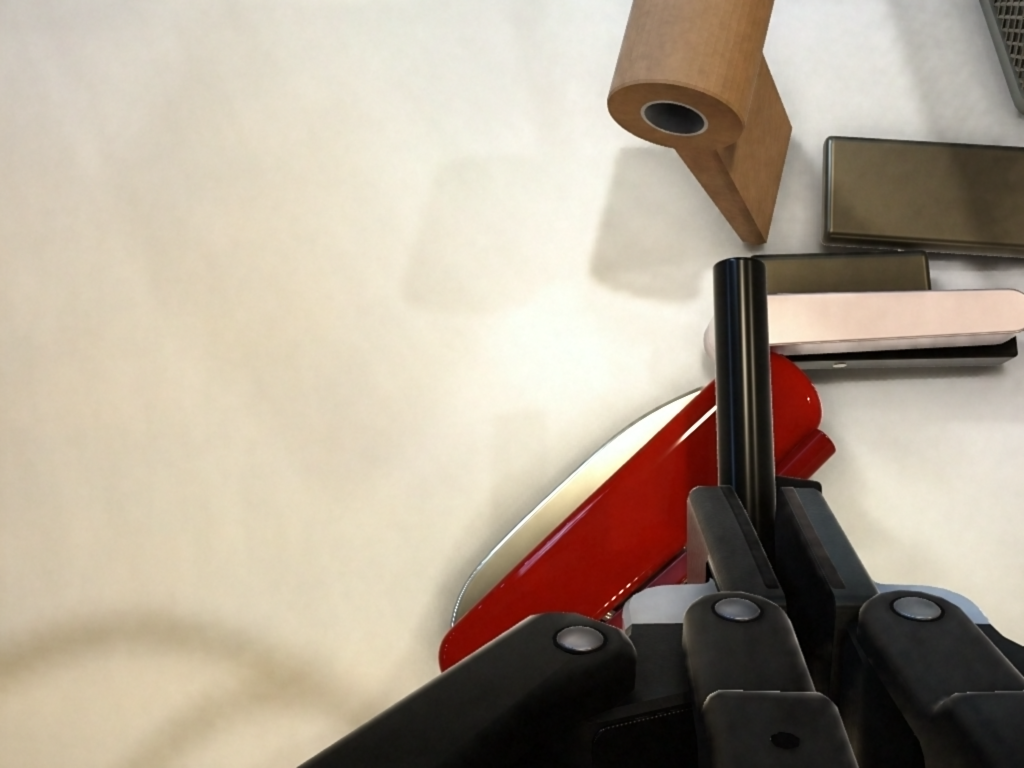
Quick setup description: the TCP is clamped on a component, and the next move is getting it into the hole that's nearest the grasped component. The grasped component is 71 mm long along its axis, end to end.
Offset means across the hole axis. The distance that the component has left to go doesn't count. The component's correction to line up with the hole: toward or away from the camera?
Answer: Toward
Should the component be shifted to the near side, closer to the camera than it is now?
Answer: Yes
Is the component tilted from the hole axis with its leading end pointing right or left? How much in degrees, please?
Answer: Left, 14 deg
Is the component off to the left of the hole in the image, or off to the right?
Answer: It's off to the right.
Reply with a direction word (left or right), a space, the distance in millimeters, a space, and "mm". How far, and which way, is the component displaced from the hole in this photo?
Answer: right 16.1 mm
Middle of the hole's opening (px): (674, 118)
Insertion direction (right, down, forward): [0.25, -0.95, 0.19]
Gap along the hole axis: 22.4 mm
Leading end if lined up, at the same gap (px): (643, 240)
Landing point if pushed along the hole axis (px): (767, 142)
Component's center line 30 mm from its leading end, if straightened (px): (699, 439)
